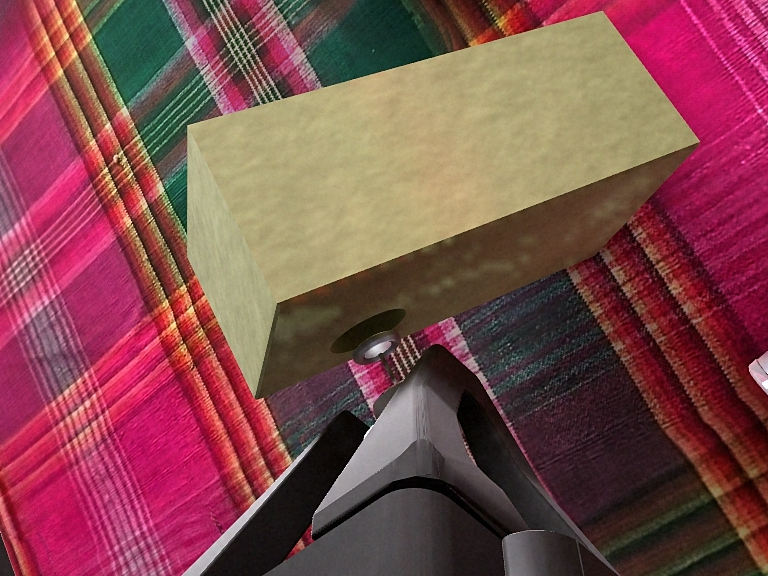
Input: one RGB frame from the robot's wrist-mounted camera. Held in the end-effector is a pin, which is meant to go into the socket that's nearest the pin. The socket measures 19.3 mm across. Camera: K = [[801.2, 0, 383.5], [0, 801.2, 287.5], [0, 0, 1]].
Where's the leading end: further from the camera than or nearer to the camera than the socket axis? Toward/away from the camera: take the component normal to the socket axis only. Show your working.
Leading end at (373, 341), socket at (368, 331)
Gap along the axis ≈ 0.7 mm
Pushed straight in, it lands at (372, 339)
Its miss has a component of 9.0 px further from the camera
Scale that way ≈ 1.11 px/mm
Offset = 9.0 / 1.11 = 8.1 mm
Answer: further

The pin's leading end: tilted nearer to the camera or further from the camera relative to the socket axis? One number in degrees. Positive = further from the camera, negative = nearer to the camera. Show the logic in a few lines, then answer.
If it were straight, the pin would be seen about 76° from end-on
It's seen about 70° from end-on
Its tail end leans 76 - 70 = 6° nearer to the camera, so its leading end points further from the camera
Answer: 6

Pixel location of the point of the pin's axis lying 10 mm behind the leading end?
(393, 377)

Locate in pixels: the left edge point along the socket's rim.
(330, 351)

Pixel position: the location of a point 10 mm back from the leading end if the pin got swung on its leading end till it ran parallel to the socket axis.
(393, 378)

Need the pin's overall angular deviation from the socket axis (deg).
6 degrees

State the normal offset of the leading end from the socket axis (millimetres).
8.1 mm
